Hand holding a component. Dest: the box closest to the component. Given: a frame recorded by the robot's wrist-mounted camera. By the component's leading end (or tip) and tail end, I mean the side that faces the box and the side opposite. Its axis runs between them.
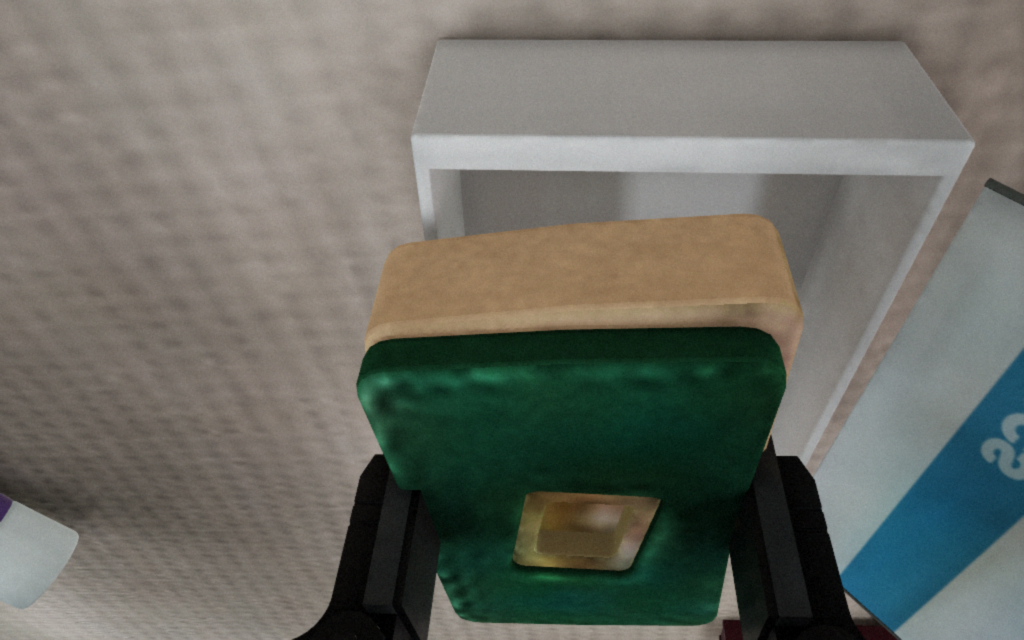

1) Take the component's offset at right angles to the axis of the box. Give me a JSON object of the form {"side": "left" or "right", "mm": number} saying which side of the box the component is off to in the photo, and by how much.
{"side": "left", "mm": 14.5}
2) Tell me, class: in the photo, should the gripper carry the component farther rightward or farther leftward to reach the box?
It should carry it farther rightward.
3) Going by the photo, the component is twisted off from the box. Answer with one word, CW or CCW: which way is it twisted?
CCW
